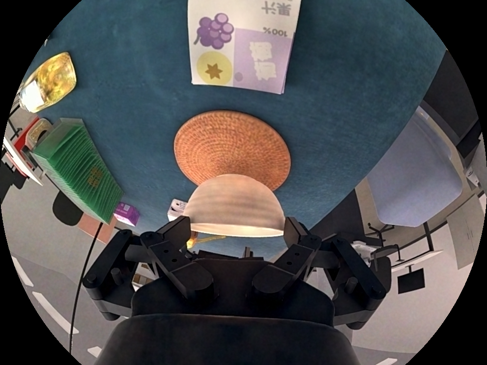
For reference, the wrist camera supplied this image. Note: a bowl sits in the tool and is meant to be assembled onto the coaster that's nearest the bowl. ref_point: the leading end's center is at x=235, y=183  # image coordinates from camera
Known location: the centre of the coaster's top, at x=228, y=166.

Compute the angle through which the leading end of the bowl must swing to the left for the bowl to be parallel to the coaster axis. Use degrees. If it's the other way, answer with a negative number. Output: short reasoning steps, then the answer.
Leading end at x=235, y=183
50 mm back along its center line: x=231, y=225
If it were straight, that would be at x=227, y=222
The difference has a component of 5.7 px to the right
At about 0.95 px/mm, that's 5.7 / 0.95 = 6.0 mm
Its tail end leans asin(6.0 / 50) = 7° that way, so its leading end points to the left
=> -7
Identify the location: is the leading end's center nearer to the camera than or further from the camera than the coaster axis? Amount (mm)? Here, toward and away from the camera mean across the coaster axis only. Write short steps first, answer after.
Leading end at x=235, y=183, coaster at x=228, y=166
Gap along the axis ≈ 25.8 mm
Pushed straight on, it lands at x=238, y=167
Its miss has a component of 1.9 px nearer to the camera
Scale that way ≈ 0.51 px/mm
Offset = 1.9 / 0.51 = 3.7 mm
=> nearer, 3.7 mm
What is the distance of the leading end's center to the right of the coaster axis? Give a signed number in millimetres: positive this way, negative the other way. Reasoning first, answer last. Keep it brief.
Leading end at x=235, y=183, coaster at x=228, y=166
Gap along the axis ≈ 25.8 mm
Pushed straight on, it lands at x=238, y=167
Its miss has a component of 9.9 px to the right
Scale that way ≈ 0.78 px/mm
Offset = 9.9 / 0.78 = 12.7 mm
=> 12.7
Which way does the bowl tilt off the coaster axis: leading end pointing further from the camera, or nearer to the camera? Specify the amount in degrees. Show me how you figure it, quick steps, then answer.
If it were straight, the bowl would be seen about 54° from end-on
It's seen about 67° from end-on
Its tail end leans 67 - 54 = 13° further from the camera, so its leading end points nearer to the camera
=> nearer, 13 deg
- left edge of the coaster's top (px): x=173, y=153
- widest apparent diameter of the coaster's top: 118 px
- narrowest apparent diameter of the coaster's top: 81 px
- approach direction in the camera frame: [0.14, -0.79, 0.60]
